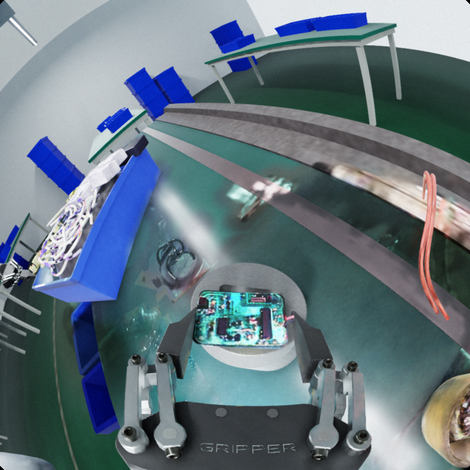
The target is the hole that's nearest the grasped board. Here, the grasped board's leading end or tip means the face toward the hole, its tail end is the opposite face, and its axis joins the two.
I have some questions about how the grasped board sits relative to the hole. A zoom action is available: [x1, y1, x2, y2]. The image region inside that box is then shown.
[120, 210, 330, 420]
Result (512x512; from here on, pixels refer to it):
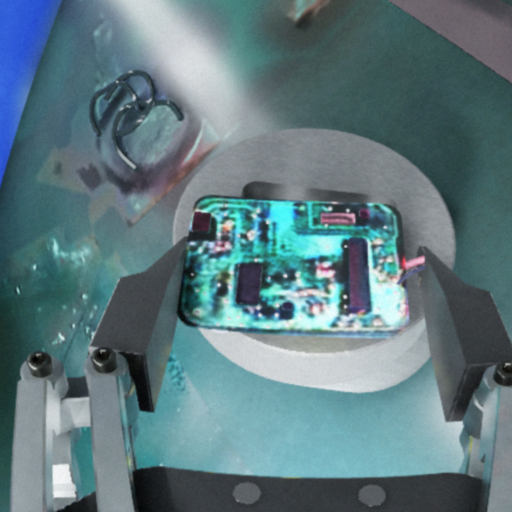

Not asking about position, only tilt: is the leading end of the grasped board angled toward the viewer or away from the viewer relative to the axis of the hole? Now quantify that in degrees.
7° away

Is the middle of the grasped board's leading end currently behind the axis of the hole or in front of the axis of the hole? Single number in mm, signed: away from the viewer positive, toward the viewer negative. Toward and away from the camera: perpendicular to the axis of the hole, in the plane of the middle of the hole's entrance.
-35

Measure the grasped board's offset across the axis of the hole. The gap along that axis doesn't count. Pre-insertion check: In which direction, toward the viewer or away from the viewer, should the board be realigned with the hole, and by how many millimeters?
Away from the viewer, 35 mm
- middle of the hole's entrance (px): (316, 224)
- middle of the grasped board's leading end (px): (296, 296)
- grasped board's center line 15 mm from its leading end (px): (298, 277)
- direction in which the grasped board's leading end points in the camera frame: [-0.02, 0.73, 0.68]
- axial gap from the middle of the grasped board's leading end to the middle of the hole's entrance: 7 mm
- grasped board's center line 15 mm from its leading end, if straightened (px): (298, 271)
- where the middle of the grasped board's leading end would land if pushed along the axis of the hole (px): (294, 306)
